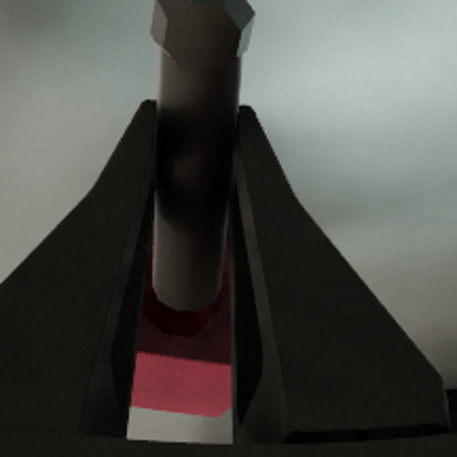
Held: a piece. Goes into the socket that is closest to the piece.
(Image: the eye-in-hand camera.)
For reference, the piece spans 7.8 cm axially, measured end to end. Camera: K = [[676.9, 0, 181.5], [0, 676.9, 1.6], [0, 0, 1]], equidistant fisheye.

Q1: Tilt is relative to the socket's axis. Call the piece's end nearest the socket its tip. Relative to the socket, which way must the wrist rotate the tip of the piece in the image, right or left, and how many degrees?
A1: Left, 12.2 degrees
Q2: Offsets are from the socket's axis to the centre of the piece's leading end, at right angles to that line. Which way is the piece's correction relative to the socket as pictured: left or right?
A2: Right
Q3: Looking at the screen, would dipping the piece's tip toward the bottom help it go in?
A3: No
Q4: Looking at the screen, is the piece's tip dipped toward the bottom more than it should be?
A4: Yes
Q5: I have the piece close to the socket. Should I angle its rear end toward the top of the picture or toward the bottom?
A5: Bottom
